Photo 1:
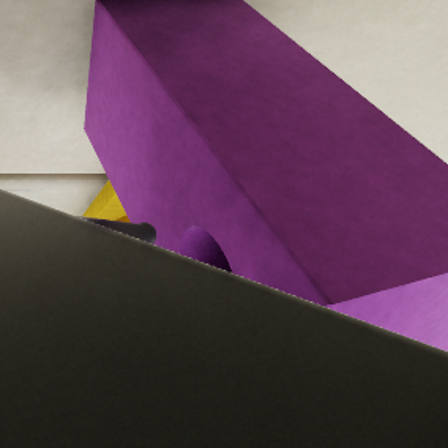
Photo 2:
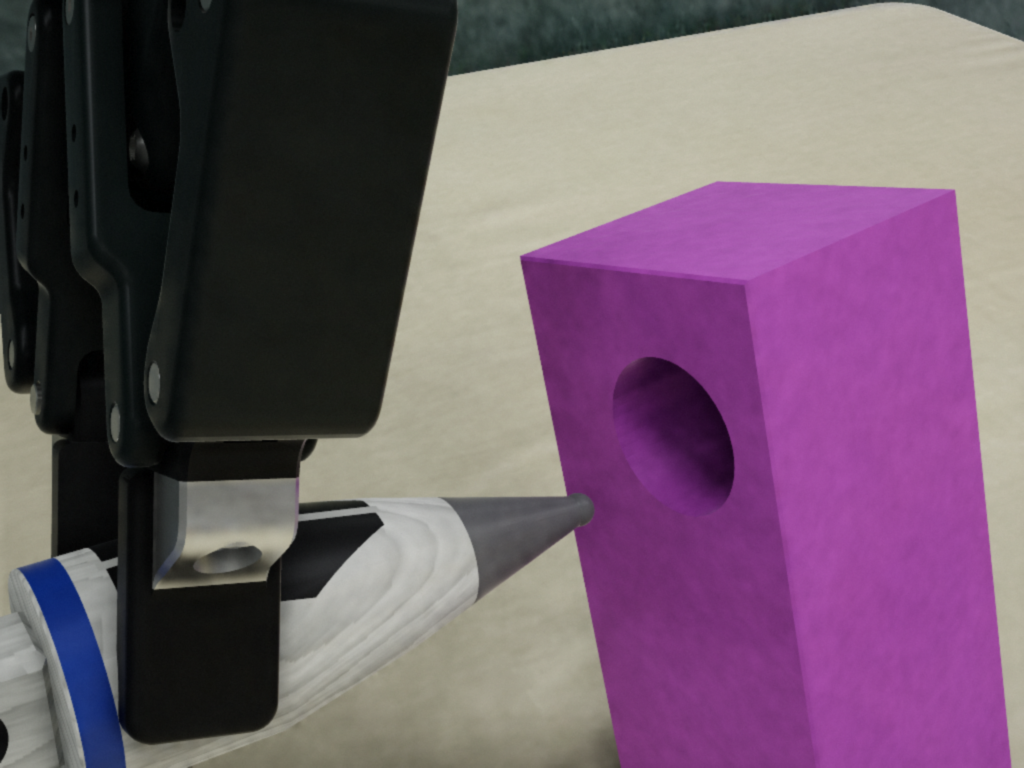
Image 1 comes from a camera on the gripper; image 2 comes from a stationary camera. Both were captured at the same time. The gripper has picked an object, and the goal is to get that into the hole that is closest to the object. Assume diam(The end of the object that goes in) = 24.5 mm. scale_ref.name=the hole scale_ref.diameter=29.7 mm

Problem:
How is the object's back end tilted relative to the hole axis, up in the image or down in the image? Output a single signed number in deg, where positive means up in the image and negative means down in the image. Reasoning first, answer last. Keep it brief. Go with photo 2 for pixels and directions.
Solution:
Leading end at (591, 505)
50 mm back along its center line: (336, 590)
If it were straight, that would be at (359, 626)
The difference has a component of 42.2 px up in the image
At about 6.25 px/mm, that's 42.2 / 6.25 = 6.8 mm
Its back end leans asin(6.8 / 50) = 8° that way, so its leading end points down in the image
Answer: 8
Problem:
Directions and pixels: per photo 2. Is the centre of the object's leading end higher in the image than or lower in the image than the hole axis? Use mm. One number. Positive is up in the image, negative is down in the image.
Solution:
-4.2
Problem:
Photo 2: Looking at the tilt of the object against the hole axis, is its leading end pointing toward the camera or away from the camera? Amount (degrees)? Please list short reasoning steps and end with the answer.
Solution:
If it were straight, the object would be seen about 57° from end-on
It's seen about 61° from end-on
Its back end leans 61 - 57 = 4° away from the camera, so its leading end points toward the camera
Answer: toward, 4 deg
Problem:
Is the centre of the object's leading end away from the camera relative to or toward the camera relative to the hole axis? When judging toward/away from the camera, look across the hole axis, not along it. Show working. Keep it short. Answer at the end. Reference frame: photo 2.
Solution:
Photo 2: leading end at (591, 505), hole at (671, 437)
Photo 1: leading end at (154, 232), hole at (206, 286)
Let g be the gap along the axis, d the offset away from photo 2's camera, and s the offset downward in photo 2
s ≈ 4.2 mm
In photo 2 it looks 18.0 mm out along the axis: 0.79 g + 0.61 d - 0.01 s = 18.0
In photo 1 it looks 8.6 mm out along the axis: 0.9 g - 0.22 d + 0.37 s = 8.6
Solving: g = 11.4 mm, d = 14.8 mm
Answer: away
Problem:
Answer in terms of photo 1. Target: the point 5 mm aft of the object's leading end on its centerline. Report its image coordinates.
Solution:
(137, 236)
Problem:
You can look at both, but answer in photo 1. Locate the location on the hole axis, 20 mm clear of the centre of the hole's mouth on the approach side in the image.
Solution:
(132, 304)
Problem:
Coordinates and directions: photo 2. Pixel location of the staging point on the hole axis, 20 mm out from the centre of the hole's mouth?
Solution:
(585, 480)
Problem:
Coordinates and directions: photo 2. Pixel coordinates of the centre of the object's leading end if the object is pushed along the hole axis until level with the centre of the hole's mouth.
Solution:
(637, 481)
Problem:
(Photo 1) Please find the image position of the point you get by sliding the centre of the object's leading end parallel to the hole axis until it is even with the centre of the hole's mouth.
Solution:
(195, 224)
